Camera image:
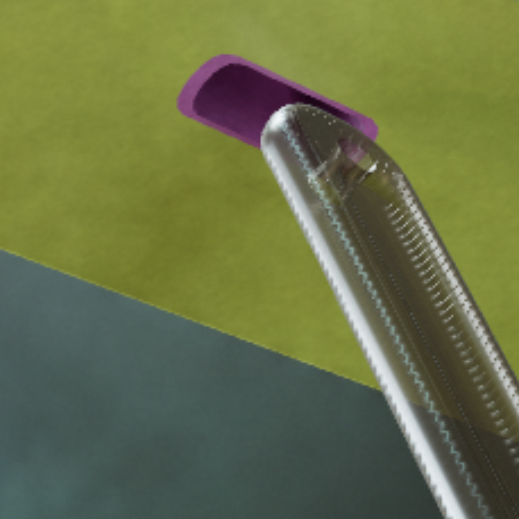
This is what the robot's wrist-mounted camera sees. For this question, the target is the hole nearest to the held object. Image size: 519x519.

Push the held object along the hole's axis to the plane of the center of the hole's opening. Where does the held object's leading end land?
(308, 106)

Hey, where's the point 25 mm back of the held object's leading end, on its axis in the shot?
(375, 242)

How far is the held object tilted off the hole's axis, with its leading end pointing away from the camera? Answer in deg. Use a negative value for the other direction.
1

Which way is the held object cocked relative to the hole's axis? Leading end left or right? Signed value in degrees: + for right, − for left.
-4

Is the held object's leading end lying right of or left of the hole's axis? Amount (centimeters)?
0.4 cm right

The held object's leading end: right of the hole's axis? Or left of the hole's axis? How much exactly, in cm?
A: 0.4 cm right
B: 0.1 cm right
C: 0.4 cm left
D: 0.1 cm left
A

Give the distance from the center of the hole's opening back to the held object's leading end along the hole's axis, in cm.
0.5

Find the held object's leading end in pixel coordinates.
(315, 126)

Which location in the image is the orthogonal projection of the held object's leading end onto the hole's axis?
(287, 138)

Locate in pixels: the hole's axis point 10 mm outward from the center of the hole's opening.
(296, 164)

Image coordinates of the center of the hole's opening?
(280, 117)

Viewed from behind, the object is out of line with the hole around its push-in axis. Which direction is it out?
Clockwise

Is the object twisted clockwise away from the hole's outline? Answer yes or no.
Yes
